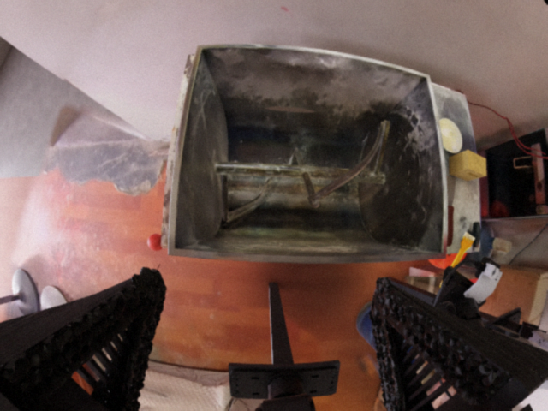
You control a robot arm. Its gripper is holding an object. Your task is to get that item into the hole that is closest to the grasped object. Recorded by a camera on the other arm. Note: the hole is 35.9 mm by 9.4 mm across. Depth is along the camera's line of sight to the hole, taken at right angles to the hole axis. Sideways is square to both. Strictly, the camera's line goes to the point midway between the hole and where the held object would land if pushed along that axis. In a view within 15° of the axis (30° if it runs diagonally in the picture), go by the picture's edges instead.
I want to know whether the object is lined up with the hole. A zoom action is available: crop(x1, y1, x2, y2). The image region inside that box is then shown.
crop(400, 150, 540, 290)
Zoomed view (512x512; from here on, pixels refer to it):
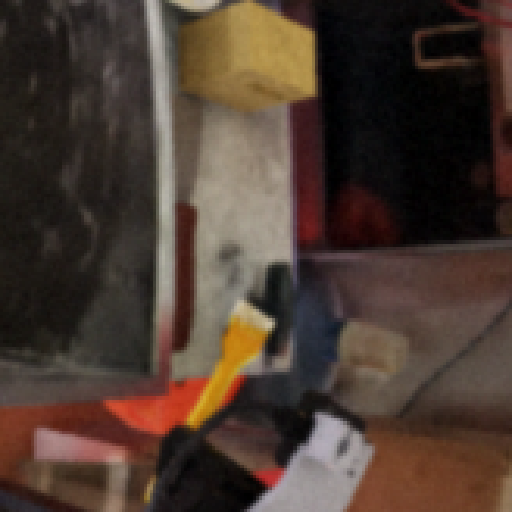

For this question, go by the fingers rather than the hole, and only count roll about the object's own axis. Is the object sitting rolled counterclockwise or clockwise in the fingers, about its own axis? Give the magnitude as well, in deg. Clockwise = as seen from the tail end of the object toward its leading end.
Hard to tell from this view: probably between 5° clockwise and 24° counterclockwise. I'd look again from closer, or from another side.

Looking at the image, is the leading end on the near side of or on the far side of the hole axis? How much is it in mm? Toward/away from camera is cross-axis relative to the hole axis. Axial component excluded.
Unclear from this view: somewhere between 24.0 mm to the near side and 1.0 mm to the far side. I'd look again from closer, or from another side.

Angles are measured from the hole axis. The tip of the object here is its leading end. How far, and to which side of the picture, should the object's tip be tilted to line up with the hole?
21° to the left

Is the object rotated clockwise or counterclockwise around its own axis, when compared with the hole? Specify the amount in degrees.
Unclear from this view: probably between 4° clockwise and 25° counterclockwise. I'd look again from closer, or from another side.
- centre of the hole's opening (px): (267, 91)
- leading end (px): (257, 310)
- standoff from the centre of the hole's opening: 129.0 mm
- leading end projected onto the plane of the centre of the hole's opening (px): (268, 90)
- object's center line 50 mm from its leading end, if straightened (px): (245, 398)
